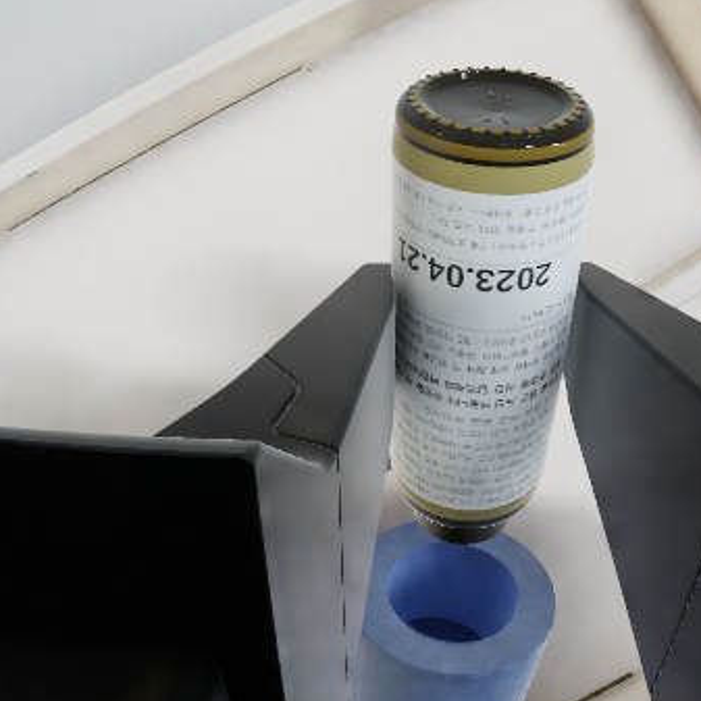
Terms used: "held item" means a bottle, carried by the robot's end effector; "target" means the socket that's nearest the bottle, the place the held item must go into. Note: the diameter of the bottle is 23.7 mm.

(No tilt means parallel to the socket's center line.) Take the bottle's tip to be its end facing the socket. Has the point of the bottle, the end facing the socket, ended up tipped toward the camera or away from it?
Away from it
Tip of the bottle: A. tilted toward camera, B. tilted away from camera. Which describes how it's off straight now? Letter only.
B
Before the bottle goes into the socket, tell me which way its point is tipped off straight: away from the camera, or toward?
Away
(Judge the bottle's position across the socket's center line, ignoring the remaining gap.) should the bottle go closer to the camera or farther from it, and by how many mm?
farther from the camera, 2.7 mm
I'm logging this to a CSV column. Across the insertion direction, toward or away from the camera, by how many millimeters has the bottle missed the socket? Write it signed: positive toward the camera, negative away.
2.7
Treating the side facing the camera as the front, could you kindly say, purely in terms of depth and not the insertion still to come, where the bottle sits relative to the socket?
In front of it
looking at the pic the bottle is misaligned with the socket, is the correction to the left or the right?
to the right
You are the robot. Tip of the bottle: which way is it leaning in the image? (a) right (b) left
a
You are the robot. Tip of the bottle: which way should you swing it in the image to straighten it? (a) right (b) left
b
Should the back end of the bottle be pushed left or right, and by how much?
Right, 3.6°
